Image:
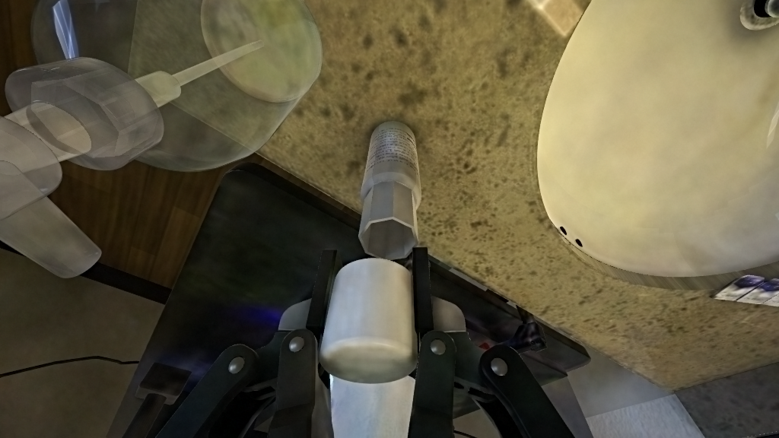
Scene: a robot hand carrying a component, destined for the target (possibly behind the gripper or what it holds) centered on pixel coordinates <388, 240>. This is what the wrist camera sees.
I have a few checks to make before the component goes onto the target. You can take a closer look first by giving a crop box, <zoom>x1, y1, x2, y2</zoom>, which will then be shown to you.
<zoom>230, 200, 460, 430</zoom>
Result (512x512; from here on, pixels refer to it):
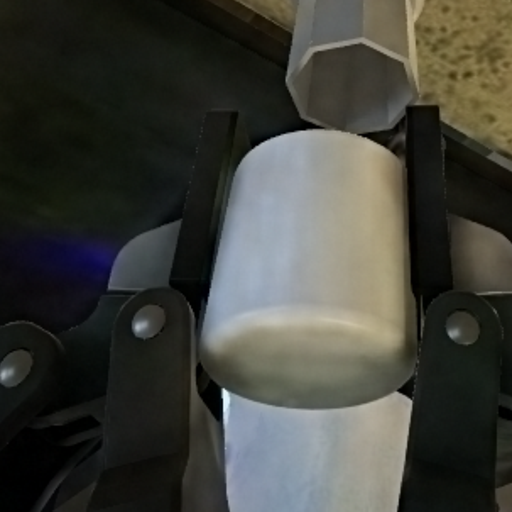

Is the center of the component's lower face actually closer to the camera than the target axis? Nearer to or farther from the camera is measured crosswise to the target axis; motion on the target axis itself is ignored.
no

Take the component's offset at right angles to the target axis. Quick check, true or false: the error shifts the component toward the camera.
False
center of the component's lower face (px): (323, 183)
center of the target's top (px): (353, 90)
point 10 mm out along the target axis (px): (351, 122)
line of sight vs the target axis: 43°
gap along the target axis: 22.2 mm
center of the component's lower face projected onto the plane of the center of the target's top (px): (330, 105)
